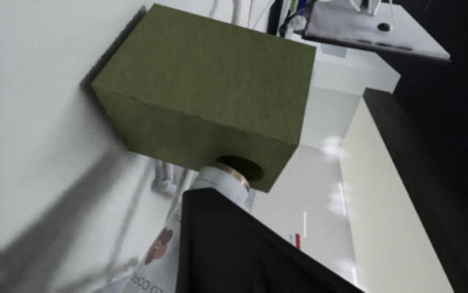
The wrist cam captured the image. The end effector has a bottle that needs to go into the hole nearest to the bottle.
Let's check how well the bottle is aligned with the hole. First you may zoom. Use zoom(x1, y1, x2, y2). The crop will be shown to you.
zoom(90, 53, 330, 293)
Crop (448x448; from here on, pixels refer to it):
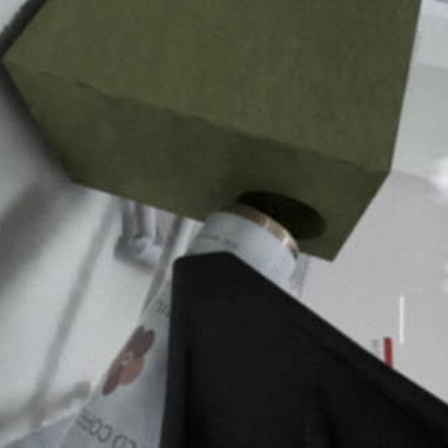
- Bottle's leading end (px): [258, 230]
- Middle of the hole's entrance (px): [279, 216]
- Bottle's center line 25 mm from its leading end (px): [204, 321]
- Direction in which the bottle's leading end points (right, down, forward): [0.46, -0.74, 0.49]
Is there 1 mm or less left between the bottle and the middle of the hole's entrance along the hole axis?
No
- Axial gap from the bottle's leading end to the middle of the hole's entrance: 6.2 mm
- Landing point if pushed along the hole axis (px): [265, 208]
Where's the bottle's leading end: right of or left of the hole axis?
Left
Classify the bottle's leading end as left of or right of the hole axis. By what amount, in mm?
4.0 mm left
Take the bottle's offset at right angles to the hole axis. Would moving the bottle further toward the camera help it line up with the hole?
No
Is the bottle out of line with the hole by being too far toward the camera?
Yes
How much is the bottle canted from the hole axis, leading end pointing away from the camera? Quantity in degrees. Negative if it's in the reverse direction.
1
